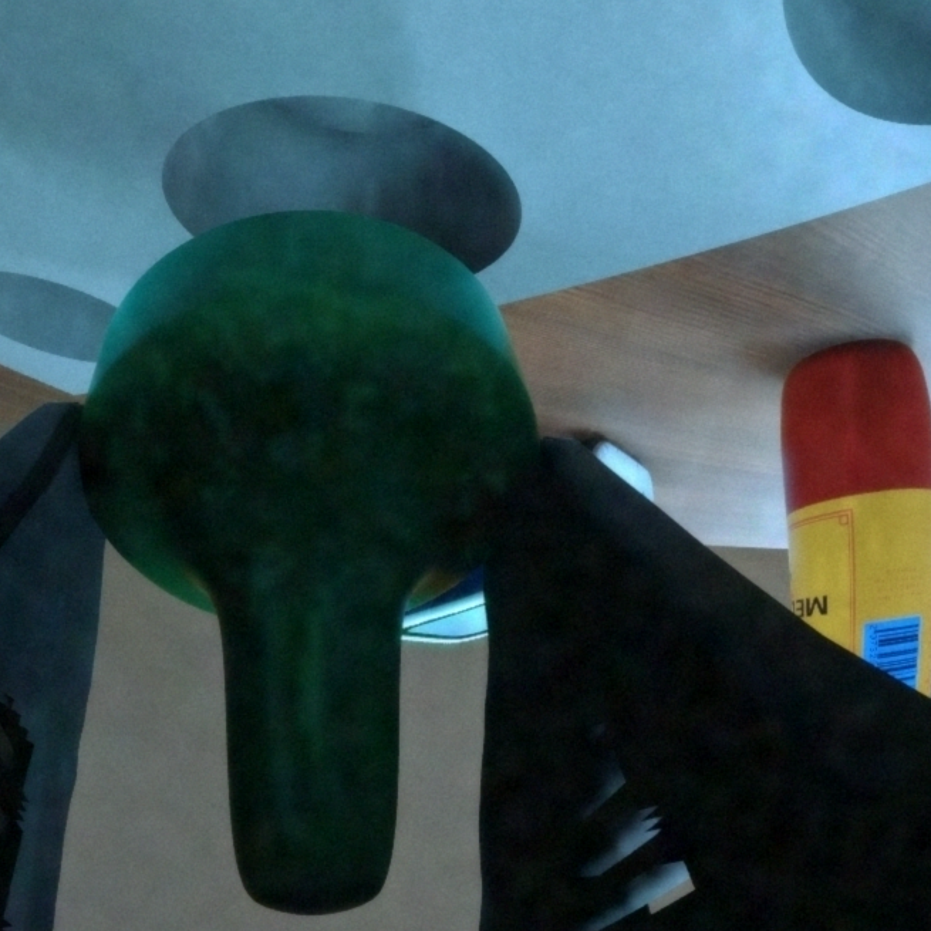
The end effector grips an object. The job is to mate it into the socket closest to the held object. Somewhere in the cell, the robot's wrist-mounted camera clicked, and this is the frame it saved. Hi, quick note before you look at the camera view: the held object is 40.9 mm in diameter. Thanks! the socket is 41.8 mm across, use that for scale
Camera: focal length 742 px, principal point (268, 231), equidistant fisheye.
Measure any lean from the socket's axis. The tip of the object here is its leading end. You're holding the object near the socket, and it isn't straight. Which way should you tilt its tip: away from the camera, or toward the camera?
toward
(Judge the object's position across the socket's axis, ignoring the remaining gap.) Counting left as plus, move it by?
-0.6 mm
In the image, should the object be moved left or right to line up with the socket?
Right
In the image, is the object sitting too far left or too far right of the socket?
Left
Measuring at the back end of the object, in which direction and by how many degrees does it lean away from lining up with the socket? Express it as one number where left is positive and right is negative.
-6°
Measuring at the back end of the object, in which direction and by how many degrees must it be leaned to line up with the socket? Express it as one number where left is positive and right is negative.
+6°
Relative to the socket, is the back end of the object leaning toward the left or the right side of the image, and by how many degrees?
Toward the right side, 6 degrees
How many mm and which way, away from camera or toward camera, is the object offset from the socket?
2.8 mm toward the camera.
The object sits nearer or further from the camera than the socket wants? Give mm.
Nearer, 2.8 mm.
